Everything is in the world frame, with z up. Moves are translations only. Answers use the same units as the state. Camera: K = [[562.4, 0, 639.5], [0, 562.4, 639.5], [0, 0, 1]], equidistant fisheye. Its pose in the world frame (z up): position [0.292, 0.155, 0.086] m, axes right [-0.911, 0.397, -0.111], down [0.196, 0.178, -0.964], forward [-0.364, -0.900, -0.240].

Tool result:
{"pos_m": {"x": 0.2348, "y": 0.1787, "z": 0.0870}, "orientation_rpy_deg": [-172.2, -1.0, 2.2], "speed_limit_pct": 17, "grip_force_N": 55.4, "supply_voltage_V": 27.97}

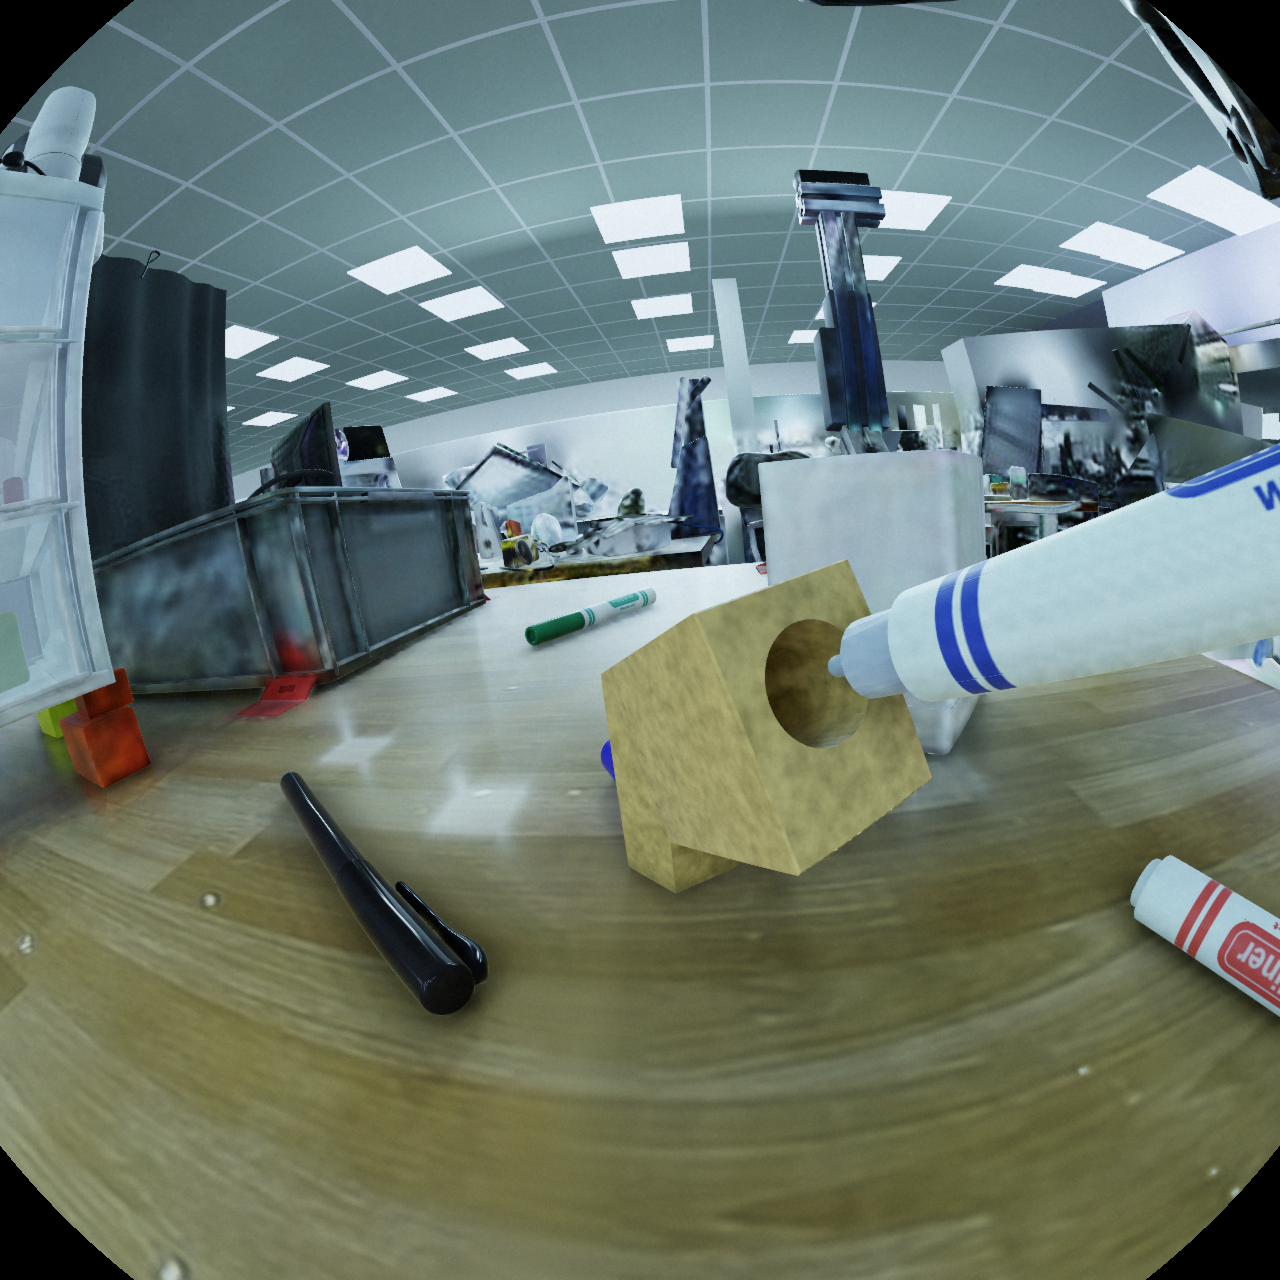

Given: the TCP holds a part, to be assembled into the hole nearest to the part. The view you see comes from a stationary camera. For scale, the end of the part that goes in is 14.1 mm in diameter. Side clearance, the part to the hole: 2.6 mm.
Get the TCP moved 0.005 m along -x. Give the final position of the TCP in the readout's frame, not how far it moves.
{"x": 0.2298, "y": 0.1787, "z": 0.0870}
